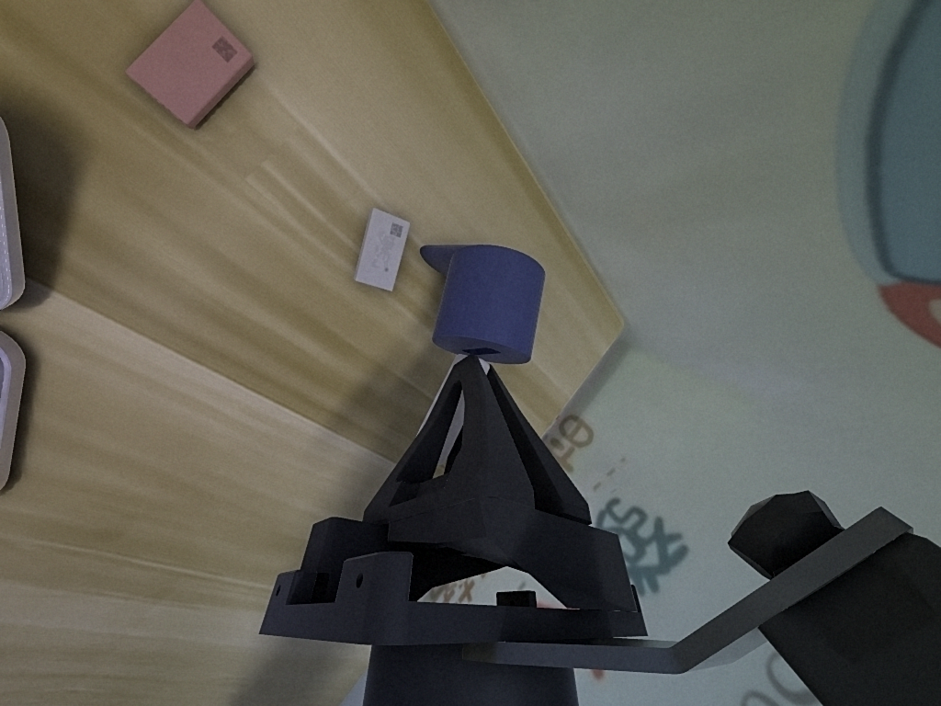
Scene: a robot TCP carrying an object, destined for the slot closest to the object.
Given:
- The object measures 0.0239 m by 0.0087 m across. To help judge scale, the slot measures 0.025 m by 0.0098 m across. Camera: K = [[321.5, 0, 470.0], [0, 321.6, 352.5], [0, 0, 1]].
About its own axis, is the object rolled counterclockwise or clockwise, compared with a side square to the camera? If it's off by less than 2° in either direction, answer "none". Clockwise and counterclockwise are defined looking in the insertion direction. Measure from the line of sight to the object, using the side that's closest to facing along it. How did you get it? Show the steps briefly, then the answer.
Across its leading end, its midline runs from [467, 354] to [479, 361]
Square to the camera, that would run from [466, 354] to [481, 361]
So it's rolled about 32° clockwise
=> Clockwise
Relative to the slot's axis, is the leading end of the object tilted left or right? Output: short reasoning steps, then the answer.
Leading end at [473, 358]
10 mm back along its center line: [465, 375]
If it were straight, that would be at [469, 377]
The difference has a component of 4.8 px left
At about 2.0 px/mm, that's 4.8 / 2.0 = 2.4 mm
Its tail end leans asin(2.4 / 10) = 14° that way, so its leading end points right
=> Right
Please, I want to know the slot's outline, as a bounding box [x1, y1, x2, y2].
[460, 347, 503, 355]
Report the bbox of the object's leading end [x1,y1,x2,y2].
[456, 352, 492, 364]
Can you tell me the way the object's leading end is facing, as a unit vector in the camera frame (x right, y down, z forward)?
[0.43, -0.89, 0.15]
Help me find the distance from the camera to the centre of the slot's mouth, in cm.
16.7 cm
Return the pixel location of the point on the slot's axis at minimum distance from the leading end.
[478, 360]
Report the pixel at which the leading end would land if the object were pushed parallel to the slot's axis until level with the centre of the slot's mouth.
[475, 348]
